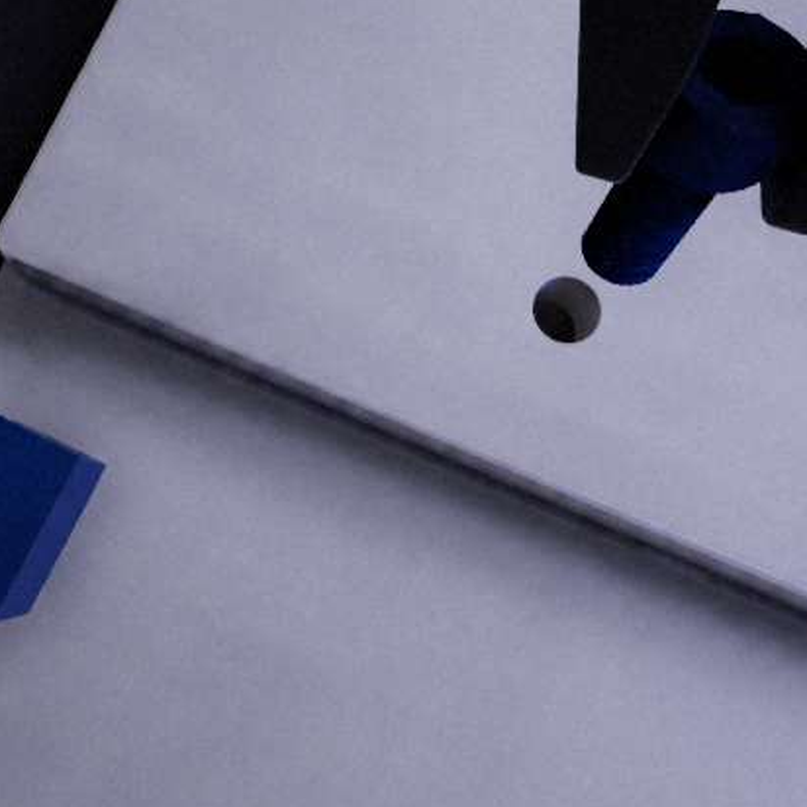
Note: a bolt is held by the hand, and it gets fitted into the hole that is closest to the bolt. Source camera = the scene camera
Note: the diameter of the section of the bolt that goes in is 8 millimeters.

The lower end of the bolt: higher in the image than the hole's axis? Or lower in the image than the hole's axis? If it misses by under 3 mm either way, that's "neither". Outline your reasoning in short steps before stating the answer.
Leading end at (619, 253), hole at (566, 309)
Gap along the axis ≈ 35.9 mm
Pushed straight in, it lands at (544, 323)
Its miss has a component of 13.9 px down in the image
Scale that way ≈ 7.31 px/mm
Offset = 13.9 / 7.31 = 1.9 mm
Answer: neither

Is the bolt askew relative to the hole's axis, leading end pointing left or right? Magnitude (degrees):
left, 5°

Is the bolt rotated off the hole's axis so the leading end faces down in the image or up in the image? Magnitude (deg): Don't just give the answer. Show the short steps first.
Leading end at (619, 253)
20 mm back along its center line: (699, 135)
If it were straight, that would be at (687, 189)
The difference has a component of 58.0 px up in the image
At about 11.46 px/mm, that's 58.0 / 11.46 = 5.1 mm
Its tail end leans asin(5.1 / 20) = 15° that way, so its leading end points down in the image
Answer: down, 15°

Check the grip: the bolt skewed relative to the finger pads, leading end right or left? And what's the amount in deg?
0°
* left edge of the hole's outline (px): (533, 309)
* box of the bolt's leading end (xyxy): [579, 219, 658, 288]
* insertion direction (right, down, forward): [-0.02, 0.22, 0.98]
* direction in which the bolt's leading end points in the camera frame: [-0.10, 0.46, 0.88]
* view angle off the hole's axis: 18°
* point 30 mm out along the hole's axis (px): (631, 250)
